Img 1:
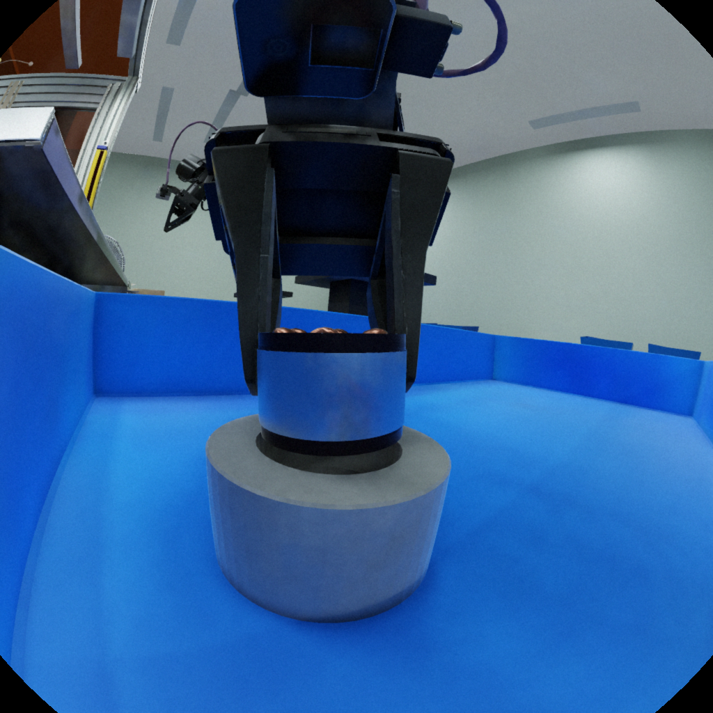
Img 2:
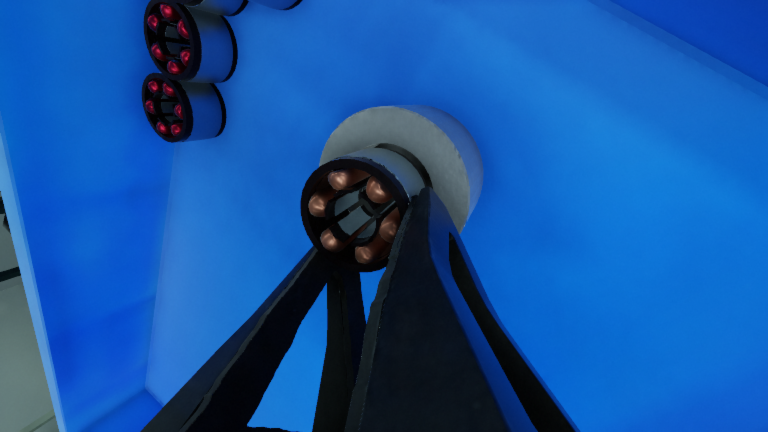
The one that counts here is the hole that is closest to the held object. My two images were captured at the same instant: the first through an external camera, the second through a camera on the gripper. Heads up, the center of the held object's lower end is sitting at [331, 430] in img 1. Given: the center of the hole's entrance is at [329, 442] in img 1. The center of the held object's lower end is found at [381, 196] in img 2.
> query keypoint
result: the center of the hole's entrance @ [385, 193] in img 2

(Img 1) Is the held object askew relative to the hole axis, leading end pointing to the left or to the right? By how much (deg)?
4° right
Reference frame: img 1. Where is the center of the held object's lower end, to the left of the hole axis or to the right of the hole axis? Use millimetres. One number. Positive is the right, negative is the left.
0.4
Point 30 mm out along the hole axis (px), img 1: [339, 321]
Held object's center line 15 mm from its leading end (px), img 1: [331, 370]
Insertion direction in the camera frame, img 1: [-0.09, 0.99, 0.08]
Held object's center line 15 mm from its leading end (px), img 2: [364, 209]
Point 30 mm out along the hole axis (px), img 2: [341, 222]
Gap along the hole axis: 3.2 mm
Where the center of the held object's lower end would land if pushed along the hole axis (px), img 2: [384, 194]
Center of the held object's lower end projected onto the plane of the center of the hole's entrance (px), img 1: [330, 442]
